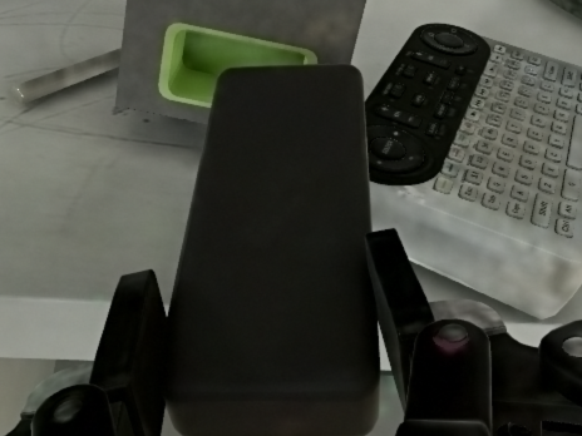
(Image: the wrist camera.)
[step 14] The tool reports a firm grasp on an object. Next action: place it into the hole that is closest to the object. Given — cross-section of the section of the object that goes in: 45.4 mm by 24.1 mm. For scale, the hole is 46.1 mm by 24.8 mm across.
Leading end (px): [292, 90]
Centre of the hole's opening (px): [237, 74]
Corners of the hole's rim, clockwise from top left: [175, 27], [310, 54], [295, 120], [166, 94]
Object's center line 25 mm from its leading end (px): [288, 142]
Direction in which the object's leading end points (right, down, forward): [0.03, -0.66, 0.75]
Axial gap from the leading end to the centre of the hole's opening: 17.1 mm
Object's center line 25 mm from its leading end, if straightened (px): [289, 120]
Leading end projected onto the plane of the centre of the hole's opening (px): [293, 72]
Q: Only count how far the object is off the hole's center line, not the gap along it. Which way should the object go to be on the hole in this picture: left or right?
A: left
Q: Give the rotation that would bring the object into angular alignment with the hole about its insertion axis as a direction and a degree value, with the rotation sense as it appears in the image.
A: clockwise 15 deg
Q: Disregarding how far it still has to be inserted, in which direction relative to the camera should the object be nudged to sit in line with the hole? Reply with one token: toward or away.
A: away
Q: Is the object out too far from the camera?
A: No
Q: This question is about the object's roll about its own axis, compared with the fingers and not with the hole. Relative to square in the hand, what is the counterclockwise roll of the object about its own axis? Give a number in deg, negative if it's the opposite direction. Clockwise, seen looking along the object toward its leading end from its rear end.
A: -3
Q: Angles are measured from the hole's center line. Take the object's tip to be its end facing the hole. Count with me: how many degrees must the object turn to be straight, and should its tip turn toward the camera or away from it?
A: 17 degrees, away from the camera.
